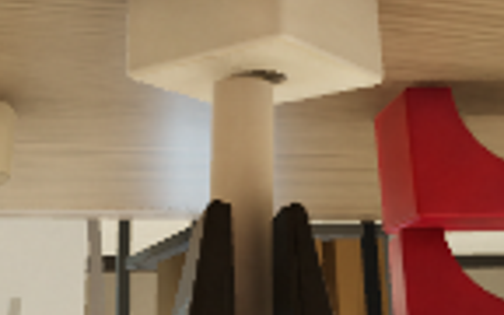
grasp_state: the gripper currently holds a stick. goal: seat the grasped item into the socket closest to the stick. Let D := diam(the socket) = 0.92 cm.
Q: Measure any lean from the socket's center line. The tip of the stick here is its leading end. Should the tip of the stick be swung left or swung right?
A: It should be swung left.
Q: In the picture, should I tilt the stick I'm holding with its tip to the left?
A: Yes
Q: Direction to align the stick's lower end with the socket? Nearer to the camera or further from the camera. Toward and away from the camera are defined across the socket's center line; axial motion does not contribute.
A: further
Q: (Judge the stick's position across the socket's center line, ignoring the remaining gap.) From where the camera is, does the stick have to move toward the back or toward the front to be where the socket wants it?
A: back
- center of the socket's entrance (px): (255, 80)
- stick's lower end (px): (242, 84)
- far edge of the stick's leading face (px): (243, 92)
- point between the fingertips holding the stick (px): (250, 216)
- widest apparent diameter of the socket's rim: 62 px
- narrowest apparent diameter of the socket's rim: 17 px
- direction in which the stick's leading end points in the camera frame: [0.00, -0.92, 0.39]
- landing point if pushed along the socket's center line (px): (242, 70)
